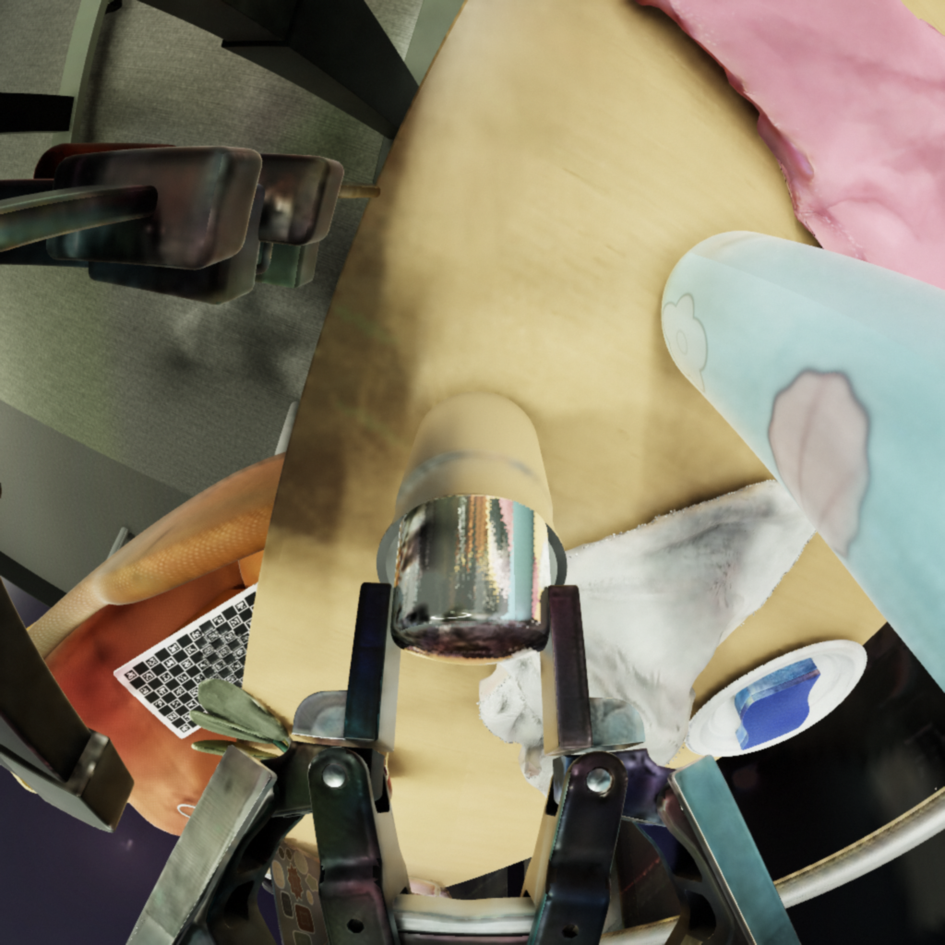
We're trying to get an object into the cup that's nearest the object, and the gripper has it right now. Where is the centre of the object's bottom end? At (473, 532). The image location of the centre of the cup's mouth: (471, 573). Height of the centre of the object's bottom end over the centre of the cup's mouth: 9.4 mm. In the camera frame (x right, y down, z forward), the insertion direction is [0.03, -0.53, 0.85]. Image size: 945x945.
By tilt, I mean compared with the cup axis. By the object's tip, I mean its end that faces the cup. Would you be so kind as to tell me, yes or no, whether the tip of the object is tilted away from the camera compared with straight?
No
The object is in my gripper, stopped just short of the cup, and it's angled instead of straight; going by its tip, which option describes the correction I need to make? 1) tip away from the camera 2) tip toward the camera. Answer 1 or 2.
1
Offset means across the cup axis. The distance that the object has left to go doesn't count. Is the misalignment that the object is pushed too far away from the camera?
No
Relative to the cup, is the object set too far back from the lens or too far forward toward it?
Too far forward toward the lens, 23.7 mm.
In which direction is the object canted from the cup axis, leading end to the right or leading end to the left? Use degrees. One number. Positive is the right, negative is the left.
-0.9
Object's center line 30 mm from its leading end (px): (469, 646)
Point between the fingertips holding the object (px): (471, 597)
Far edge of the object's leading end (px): (471, 563)
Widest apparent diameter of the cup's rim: 171 px
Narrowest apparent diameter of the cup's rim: 123 px
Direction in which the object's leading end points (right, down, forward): [0.03, -0.81, 0.59]
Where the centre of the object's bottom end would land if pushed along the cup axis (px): (474, 510)
